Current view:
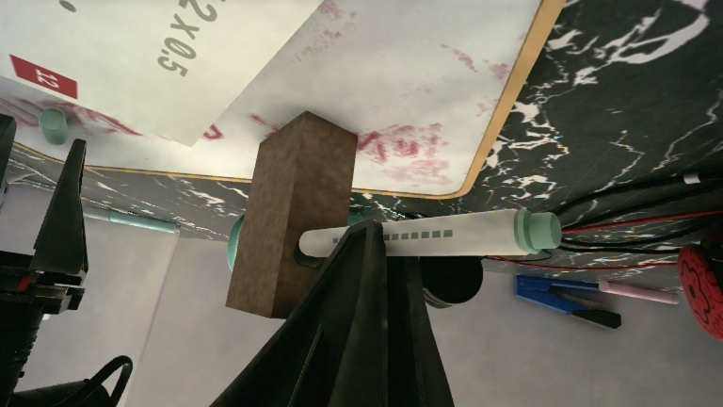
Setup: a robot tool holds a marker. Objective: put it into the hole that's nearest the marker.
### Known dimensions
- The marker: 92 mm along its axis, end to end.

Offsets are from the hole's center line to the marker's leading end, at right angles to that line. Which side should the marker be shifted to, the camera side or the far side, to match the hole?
The far side, 3 mm.

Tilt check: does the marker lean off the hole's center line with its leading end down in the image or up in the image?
up

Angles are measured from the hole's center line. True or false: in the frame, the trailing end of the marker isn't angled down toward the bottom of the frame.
False

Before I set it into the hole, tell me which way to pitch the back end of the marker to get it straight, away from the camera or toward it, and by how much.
Toward the camera by 4.0°

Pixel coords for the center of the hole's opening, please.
x=309, y=253

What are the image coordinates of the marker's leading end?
x=311, y=244

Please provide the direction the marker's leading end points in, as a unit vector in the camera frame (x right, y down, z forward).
[-0.69, 0.12, 0.71]

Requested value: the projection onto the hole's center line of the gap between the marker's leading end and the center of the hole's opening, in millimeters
6 mm

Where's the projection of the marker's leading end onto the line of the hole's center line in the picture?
x=317, y=252

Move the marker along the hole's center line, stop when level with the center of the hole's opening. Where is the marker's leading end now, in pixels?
x=304, y=244
